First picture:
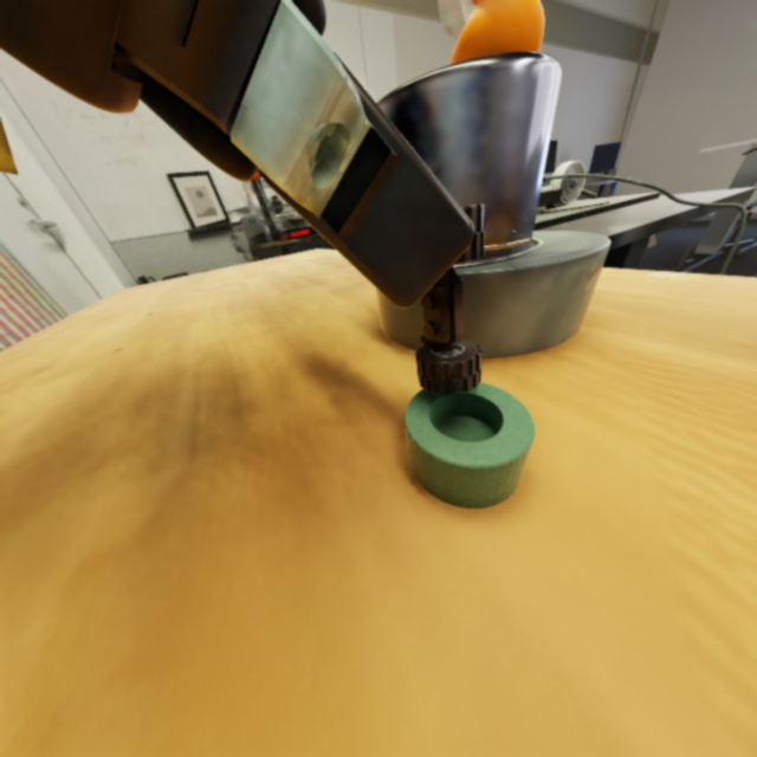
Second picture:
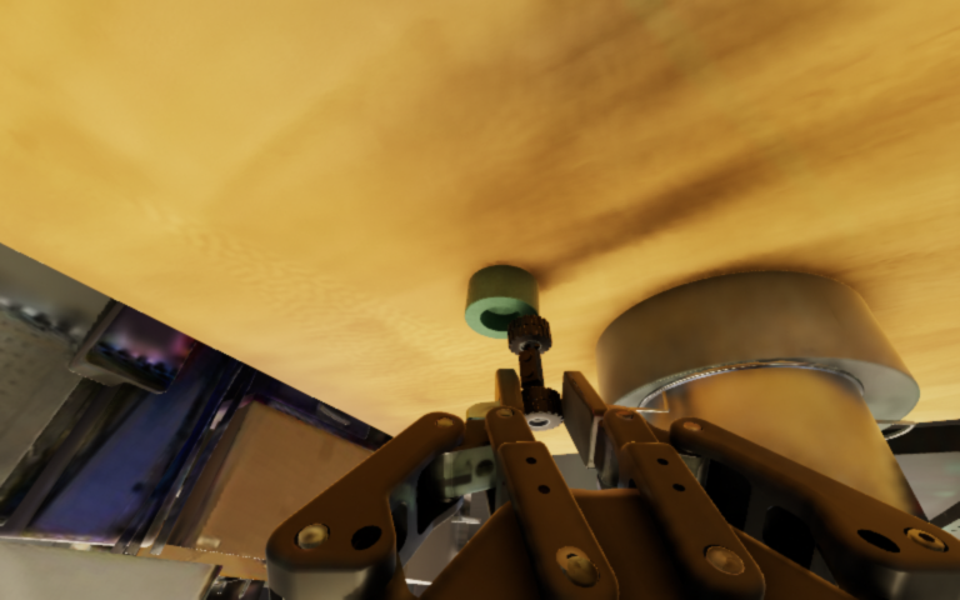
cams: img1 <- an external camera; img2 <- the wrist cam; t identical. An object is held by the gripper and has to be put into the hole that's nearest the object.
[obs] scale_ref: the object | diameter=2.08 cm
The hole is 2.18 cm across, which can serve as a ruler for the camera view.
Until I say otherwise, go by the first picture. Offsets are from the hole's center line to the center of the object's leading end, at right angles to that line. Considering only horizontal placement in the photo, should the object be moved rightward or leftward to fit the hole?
It should be moved rightward.
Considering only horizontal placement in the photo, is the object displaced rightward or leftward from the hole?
It's displaced leftward.
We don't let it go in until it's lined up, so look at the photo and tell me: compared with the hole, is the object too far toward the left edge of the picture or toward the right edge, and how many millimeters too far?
Toward the left edge, 6 mm
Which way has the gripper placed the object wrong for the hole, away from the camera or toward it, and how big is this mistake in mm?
Away from the camera, 12 mm.
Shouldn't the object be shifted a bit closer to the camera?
Yes
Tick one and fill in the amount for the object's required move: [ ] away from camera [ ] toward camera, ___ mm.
Toward camera, 12 mm
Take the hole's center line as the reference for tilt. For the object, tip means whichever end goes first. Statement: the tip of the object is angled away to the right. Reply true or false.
true
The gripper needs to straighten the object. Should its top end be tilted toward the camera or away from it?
toward
